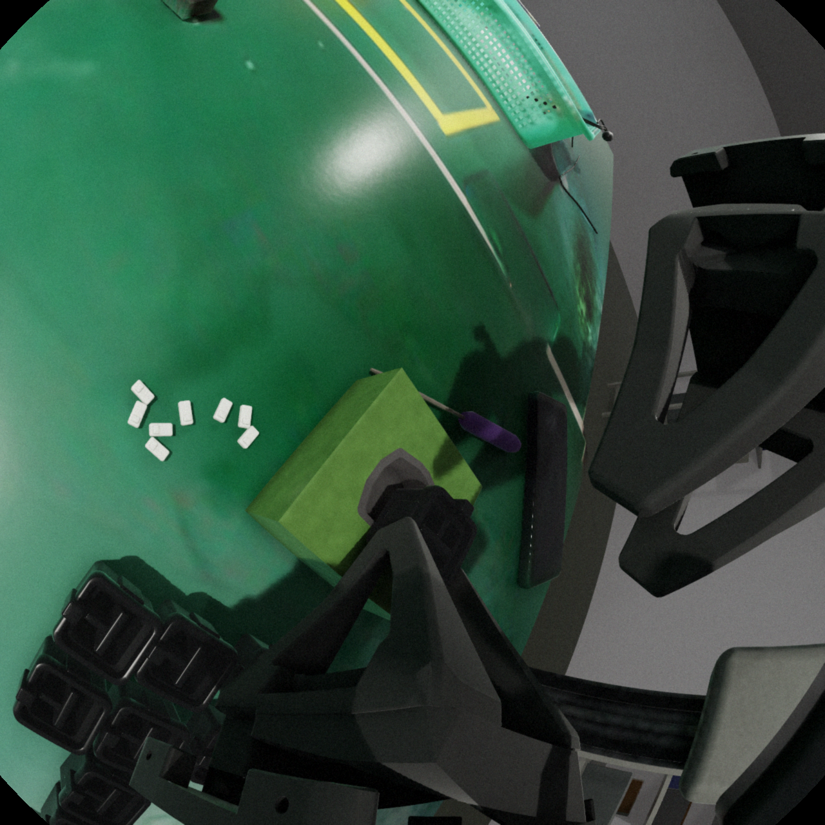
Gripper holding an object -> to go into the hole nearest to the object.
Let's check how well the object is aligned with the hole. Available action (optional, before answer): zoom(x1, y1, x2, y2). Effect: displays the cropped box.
zoom(300, 400, 530, 630)
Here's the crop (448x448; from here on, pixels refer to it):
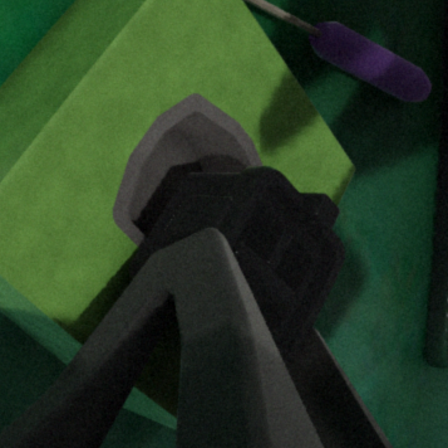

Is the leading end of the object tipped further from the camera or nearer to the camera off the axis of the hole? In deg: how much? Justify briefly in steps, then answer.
Leading end at (198, 257)
20 mm back along its center line: (267, 266)
If it were straight, that would be at (271, 268)
The difference has a component of 4.5 px nearer to the camera
At about 3.48 px/mm, that's 4.5 / 3.48 = 1.3 mm
Its back end leans asin(1.3 / 20) = 4° that way, so its leading end points further from the camera
So: further, 4 degrees

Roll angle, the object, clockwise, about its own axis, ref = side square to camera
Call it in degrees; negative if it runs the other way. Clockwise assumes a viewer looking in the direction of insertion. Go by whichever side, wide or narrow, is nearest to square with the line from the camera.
+28

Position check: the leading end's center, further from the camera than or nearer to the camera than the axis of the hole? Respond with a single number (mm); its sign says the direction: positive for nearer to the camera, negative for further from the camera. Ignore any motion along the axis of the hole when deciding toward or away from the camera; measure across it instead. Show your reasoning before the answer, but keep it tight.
Leading end at (198, 257), hole at (201, 203)
Gap along the axis ≈ 1.8 mm
Pushed straight in, it lands at (192, 256)
Its miss has a component of 2.6 px nearer to the camera
Scale that way ≈ 3.48 px/mm
Offset = 2.6 / 3.48 = 0.7 mm
So: +0.7

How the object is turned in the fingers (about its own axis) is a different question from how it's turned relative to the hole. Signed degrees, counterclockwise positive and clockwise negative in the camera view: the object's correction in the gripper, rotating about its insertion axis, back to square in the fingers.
-2°

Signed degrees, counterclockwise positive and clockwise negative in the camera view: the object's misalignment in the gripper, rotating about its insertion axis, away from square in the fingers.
2°

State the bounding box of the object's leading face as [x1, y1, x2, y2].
[121, 166, 263, 343]

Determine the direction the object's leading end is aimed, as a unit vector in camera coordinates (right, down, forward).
[-0.66, 0.14, 0.73]

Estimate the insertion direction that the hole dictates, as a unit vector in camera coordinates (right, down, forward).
[-0.71, 0.11, 0.70]

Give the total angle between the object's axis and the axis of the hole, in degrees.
4 degrees
